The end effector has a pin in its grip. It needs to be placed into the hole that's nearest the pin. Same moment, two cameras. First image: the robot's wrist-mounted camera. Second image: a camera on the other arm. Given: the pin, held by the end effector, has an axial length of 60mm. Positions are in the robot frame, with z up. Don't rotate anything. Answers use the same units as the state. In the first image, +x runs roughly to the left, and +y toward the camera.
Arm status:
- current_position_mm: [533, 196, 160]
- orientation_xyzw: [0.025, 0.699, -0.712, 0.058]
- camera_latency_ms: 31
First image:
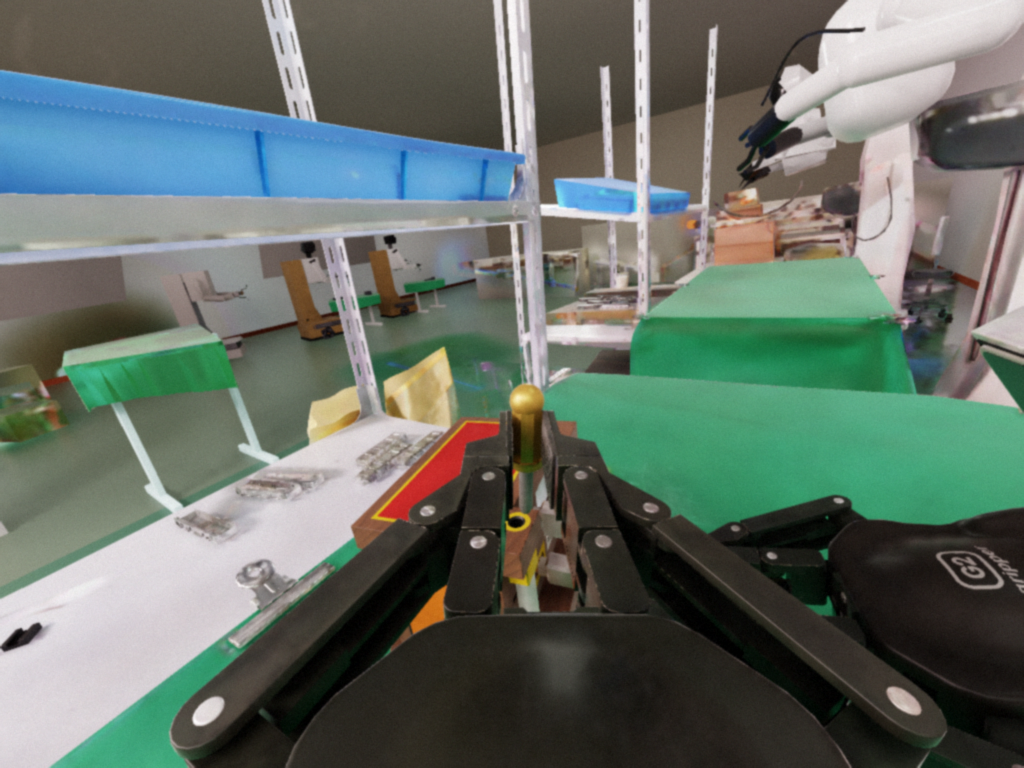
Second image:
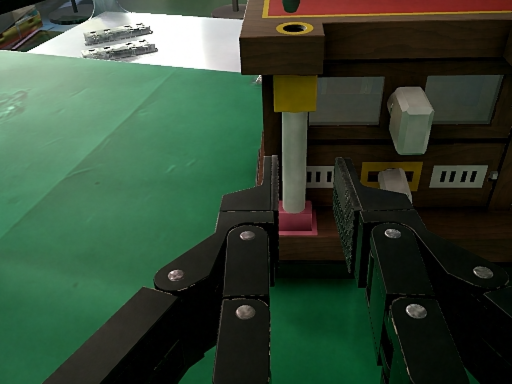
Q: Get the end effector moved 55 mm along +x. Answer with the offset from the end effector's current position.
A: [55, 0, 0]
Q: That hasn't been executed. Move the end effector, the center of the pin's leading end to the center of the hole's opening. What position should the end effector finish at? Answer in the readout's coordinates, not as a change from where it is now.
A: [538, 193, 152]
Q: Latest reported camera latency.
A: 31 ms
